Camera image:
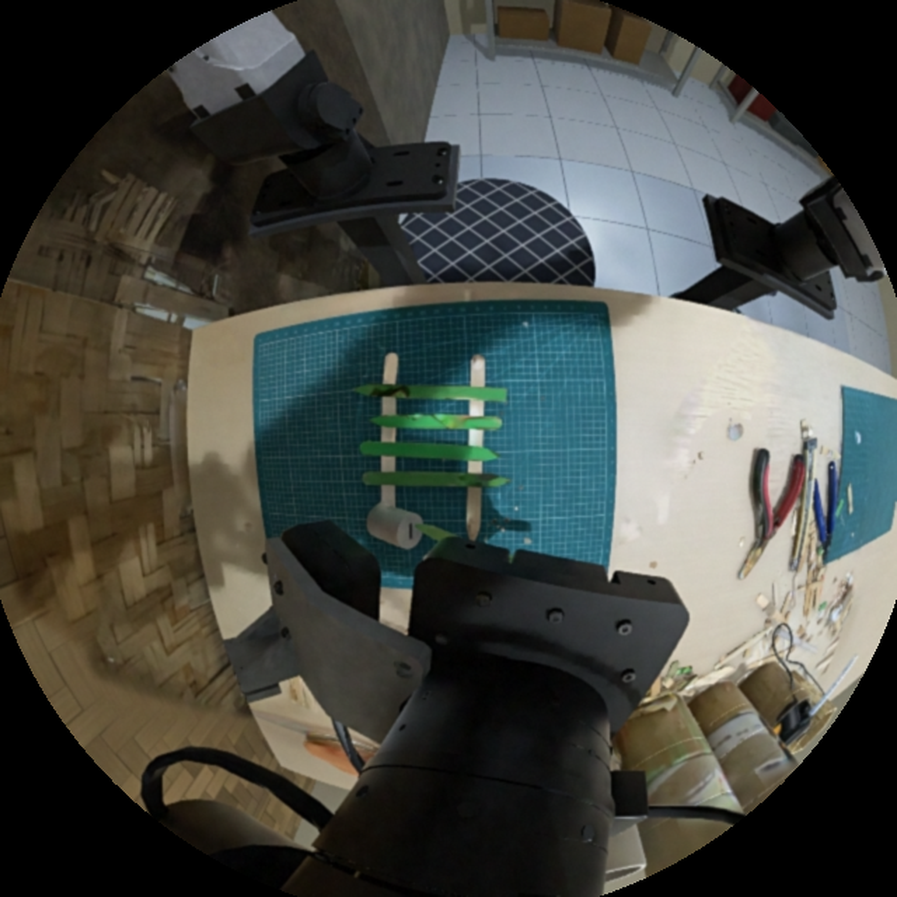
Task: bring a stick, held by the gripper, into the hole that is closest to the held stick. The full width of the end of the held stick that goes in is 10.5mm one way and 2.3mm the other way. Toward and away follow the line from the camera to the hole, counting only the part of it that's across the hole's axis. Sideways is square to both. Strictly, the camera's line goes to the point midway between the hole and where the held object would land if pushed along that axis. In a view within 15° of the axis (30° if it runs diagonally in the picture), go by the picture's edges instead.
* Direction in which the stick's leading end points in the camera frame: [-0.84, -0.20, 0.50]
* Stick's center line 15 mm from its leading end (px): [434, 532]
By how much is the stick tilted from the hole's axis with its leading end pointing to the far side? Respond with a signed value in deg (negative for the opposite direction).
-10
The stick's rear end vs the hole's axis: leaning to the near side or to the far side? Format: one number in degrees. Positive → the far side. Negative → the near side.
+10
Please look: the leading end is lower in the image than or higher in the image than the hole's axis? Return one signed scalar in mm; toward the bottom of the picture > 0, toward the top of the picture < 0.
-5
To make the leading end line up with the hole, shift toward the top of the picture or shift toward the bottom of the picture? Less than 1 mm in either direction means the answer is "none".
Down
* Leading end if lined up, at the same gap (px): [412, 532]
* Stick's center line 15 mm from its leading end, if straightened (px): [432, 530]
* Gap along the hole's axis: 2 mm
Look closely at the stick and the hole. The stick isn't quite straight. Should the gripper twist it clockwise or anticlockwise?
clockwise
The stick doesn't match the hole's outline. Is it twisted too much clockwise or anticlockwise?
anticlockwise
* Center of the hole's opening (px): [410, 531]
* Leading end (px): [415, 525]
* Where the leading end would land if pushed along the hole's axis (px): [413, 524]
